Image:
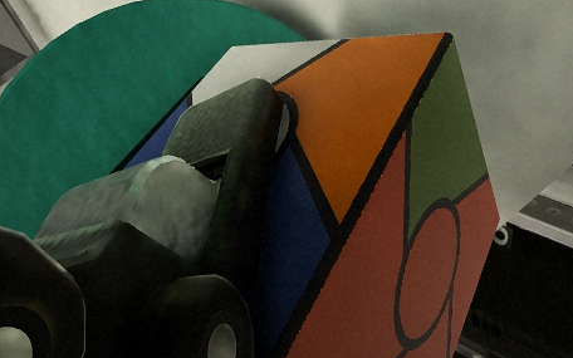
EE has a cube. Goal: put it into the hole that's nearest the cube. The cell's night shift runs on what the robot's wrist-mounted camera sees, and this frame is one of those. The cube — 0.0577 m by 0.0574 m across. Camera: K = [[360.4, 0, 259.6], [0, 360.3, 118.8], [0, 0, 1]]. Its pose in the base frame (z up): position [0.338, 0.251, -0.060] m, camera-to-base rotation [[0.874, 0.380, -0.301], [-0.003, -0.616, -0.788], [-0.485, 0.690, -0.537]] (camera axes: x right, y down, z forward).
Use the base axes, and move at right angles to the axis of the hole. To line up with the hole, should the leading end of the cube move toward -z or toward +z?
+z

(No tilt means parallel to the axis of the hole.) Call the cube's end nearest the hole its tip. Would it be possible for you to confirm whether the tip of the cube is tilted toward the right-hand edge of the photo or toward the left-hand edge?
It is tilted toward the left-hand edge.

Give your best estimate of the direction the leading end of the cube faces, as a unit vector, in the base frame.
[-0.85, -0.51, -0.15]

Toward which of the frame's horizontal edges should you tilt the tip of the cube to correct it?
Toward the bottom edge

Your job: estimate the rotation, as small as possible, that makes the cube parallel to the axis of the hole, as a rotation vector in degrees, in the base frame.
[3, -10, 21]

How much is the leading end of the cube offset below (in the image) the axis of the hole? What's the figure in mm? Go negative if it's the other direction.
-7

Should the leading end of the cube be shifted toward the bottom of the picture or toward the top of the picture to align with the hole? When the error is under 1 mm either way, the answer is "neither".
down

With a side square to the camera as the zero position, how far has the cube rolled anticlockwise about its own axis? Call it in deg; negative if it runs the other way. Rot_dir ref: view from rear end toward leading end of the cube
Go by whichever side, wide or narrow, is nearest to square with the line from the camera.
-18

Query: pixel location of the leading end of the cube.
[227, 188]

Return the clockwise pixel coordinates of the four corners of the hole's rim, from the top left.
[202, 74], [317, 183], [216, 320], [72, 212]

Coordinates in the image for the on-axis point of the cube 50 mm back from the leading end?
[389, 255]

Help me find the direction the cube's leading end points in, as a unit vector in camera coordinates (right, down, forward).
[-0.67, -0.11, 0.74]

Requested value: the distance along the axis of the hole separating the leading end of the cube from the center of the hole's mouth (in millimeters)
28 mm

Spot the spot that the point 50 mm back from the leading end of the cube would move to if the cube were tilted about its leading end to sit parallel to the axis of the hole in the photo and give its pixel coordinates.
[310, 230]

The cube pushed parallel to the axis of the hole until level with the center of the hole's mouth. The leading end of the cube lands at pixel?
[206, 177]
